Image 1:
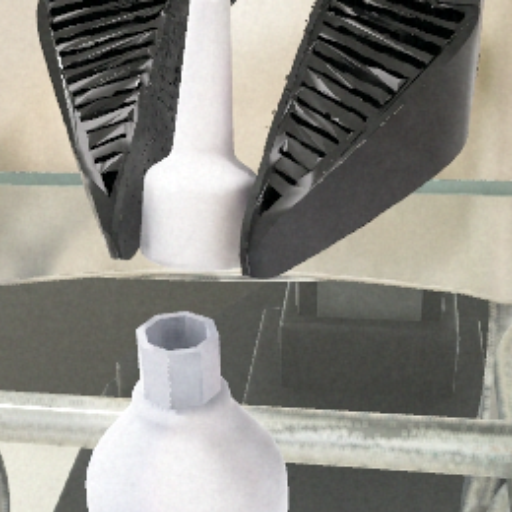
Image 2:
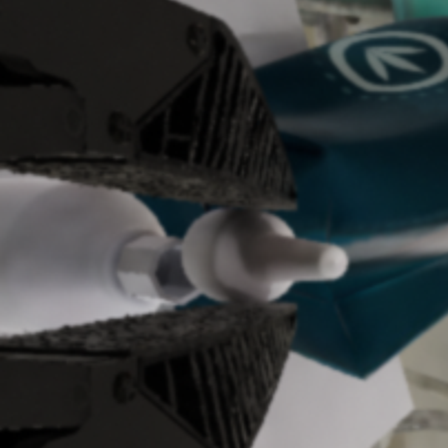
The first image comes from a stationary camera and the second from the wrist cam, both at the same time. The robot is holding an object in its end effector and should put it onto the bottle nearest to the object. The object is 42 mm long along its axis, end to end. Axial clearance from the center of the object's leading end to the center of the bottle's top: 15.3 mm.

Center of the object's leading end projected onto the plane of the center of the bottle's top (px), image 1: (201, 335)
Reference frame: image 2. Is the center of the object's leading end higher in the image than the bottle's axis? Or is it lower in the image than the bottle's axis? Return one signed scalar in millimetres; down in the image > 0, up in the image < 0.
-4.4
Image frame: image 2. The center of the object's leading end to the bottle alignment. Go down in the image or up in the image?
Down
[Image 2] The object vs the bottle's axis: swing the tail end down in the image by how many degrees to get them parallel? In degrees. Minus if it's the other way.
0
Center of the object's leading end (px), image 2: (226, 255)
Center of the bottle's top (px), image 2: (179, 271)
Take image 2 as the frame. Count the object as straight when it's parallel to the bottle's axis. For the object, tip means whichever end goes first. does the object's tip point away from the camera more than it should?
yes
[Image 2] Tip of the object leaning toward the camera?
No
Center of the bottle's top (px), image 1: (177, 332)
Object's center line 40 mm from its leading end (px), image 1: (210, 8)
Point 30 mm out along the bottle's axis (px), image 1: (167, 173)
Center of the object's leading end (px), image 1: (198, 257)
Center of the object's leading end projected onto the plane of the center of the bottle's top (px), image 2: (179, 251)
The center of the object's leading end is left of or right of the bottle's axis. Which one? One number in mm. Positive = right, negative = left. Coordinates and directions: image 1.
4.2
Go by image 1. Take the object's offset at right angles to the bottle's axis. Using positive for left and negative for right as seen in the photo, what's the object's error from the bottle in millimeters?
-4.2 mm
